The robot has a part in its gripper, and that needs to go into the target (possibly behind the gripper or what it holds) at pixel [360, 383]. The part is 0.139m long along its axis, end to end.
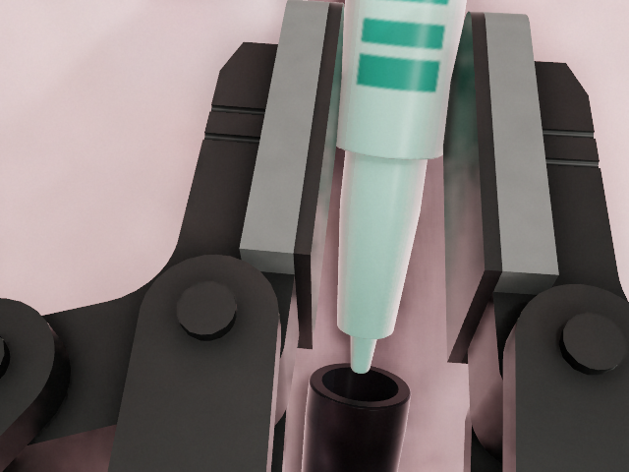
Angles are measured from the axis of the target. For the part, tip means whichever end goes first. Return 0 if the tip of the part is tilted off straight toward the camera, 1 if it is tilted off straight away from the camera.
1
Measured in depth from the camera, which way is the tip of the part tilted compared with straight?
Away from the camera
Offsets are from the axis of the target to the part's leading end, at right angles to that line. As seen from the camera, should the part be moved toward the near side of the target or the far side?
near
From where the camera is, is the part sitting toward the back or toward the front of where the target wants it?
back
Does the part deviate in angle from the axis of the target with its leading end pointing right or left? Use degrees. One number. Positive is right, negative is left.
0
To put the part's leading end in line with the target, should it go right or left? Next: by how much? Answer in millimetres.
0 mm
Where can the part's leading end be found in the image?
[359, 371]
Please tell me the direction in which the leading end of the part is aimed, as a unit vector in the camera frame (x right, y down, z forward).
[-0.09, 0.94, 0.32]
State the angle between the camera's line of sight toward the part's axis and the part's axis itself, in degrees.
61 degrees
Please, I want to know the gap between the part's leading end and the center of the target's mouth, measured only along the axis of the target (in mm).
1 mm
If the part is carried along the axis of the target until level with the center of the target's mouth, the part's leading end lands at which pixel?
[359, 375]
